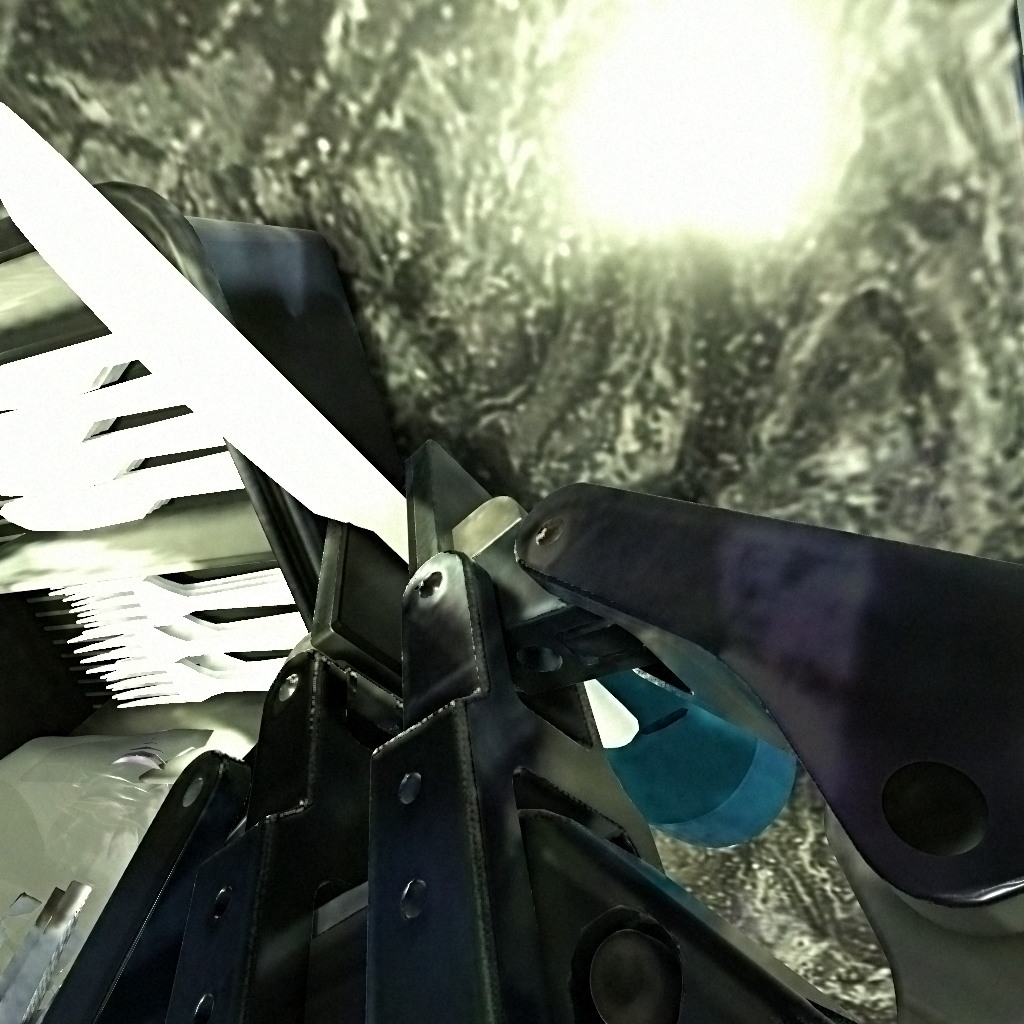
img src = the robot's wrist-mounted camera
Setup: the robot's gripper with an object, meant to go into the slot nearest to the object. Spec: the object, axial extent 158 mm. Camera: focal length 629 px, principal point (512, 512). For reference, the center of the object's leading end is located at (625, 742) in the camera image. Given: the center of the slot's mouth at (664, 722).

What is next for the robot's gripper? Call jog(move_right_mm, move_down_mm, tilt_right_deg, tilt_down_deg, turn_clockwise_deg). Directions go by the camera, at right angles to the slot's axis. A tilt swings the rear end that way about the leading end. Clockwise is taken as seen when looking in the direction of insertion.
jog(4.7, -8.2, 4, 14, 0)
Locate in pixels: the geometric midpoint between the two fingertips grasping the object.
(416, 506)
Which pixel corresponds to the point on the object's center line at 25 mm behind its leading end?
(561, 683)
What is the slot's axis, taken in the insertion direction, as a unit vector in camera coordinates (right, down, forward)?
[0.59, 0.52, 0.62]
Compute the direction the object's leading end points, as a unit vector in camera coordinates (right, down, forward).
[0.63, 0.66, 0.42]
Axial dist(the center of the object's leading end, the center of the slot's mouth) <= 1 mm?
no
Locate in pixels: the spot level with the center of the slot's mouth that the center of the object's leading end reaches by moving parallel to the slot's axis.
(652, 759)
